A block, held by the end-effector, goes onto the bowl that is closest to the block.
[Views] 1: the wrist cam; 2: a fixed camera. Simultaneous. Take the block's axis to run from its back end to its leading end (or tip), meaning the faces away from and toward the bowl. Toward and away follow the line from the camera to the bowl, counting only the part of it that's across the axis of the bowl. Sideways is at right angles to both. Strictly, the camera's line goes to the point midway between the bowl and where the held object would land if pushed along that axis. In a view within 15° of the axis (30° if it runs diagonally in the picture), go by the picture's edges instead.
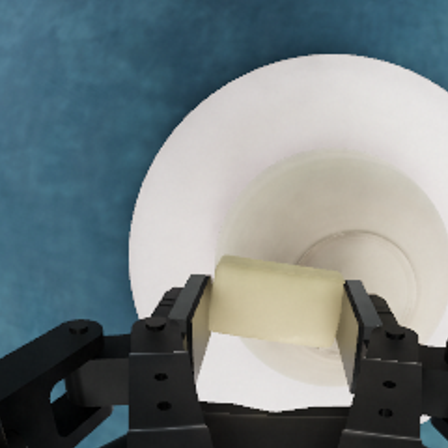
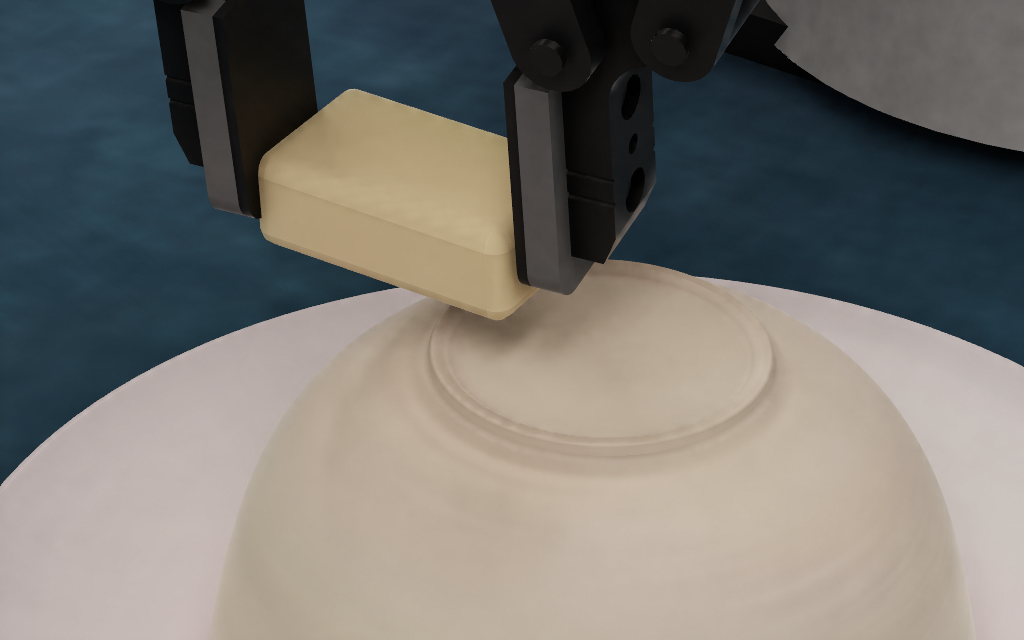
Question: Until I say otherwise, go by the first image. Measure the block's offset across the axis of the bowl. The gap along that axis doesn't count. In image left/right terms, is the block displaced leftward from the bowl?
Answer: Yes
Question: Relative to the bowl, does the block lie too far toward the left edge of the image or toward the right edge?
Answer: It lies too far toward the left edge.
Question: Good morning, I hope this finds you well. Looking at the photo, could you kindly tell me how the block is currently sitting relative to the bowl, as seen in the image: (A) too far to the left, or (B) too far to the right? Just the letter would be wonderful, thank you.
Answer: A
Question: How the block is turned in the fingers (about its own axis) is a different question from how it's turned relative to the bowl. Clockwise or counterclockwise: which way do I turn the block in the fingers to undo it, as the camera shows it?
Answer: counterclockwise
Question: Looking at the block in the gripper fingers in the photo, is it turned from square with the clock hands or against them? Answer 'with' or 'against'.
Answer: with
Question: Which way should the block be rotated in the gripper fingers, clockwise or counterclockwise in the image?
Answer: Counterclockwise
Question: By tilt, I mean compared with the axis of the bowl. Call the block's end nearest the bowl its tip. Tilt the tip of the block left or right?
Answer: Left
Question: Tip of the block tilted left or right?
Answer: Right
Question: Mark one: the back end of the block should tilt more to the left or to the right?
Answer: right
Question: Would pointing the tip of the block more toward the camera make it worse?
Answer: Yes
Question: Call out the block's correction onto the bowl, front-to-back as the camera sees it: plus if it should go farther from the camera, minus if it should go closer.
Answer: +13.7 mm
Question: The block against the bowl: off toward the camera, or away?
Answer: toward the camera
